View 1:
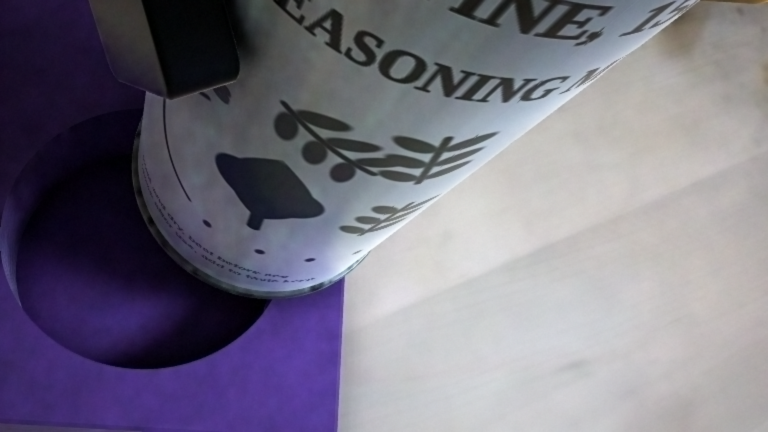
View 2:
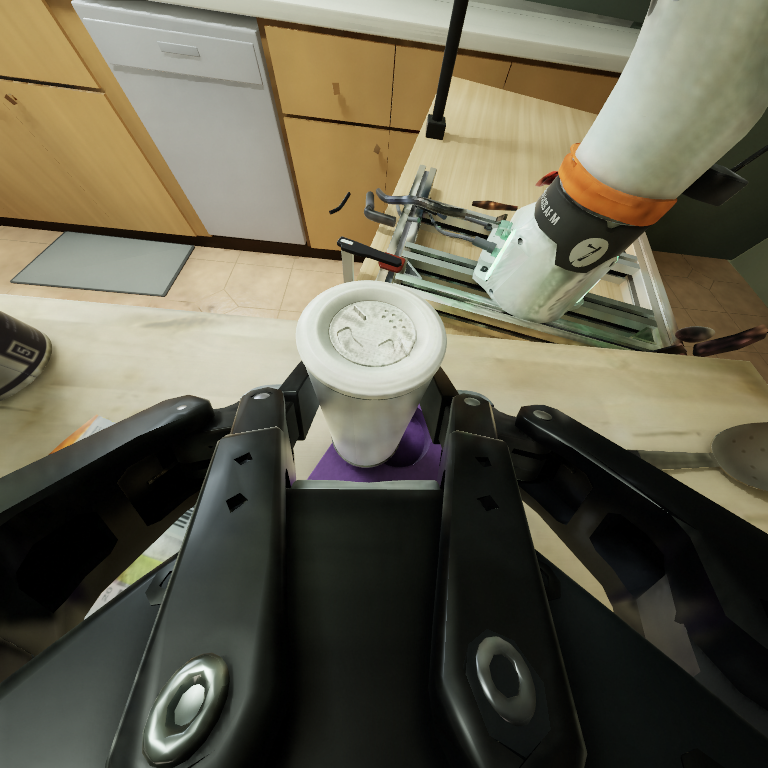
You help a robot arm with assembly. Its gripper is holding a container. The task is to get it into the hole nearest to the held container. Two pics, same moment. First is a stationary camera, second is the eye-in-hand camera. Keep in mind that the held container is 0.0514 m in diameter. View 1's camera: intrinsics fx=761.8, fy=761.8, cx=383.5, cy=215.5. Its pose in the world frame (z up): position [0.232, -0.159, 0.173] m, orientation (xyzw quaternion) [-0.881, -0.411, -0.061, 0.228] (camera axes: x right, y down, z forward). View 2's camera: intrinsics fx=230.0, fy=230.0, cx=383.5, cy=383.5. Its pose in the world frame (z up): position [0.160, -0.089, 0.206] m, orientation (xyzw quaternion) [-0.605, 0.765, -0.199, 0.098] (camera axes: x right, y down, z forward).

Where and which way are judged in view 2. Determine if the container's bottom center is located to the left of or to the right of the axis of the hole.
left
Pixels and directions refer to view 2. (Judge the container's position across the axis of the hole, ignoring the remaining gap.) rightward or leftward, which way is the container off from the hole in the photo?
leftward
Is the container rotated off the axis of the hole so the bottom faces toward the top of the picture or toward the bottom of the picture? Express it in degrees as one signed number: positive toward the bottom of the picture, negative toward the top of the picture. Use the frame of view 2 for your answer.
5
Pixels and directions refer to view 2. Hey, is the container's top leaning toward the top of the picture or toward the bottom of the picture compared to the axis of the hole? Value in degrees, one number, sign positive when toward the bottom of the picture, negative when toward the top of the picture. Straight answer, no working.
-5
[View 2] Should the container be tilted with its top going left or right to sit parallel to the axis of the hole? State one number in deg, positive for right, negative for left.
0
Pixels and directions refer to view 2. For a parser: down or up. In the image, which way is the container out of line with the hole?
down
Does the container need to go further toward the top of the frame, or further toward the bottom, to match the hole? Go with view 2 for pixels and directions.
Further toward the top
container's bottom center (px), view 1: (268, 171)
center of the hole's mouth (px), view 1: (152, 230)
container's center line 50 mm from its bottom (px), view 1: (339, 51)
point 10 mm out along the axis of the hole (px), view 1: (153, 212)
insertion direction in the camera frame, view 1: [-0.29, 0.35, 0.89]
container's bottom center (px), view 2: (366, 431)
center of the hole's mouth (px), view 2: (398, 431)
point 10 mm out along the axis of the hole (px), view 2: (400, 428)
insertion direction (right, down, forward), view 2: [-0.09, 0.42, 0.90]
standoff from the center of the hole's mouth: 4.6 mm
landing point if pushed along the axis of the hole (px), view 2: (366, 433)
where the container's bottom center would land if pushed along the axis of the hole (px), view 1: (264, 180)
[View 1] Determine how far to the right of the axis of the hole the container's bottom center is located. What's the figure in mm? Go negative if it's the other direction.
18.5
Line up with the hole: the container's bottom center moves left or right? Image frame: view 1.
left
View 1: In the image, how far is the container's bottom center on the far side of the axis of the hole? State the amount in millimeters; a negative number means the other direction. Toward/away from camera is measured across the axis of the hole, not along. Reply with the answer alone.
15.9
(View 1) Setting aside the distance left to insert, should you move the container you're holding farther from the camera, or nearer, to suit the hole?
Nearer
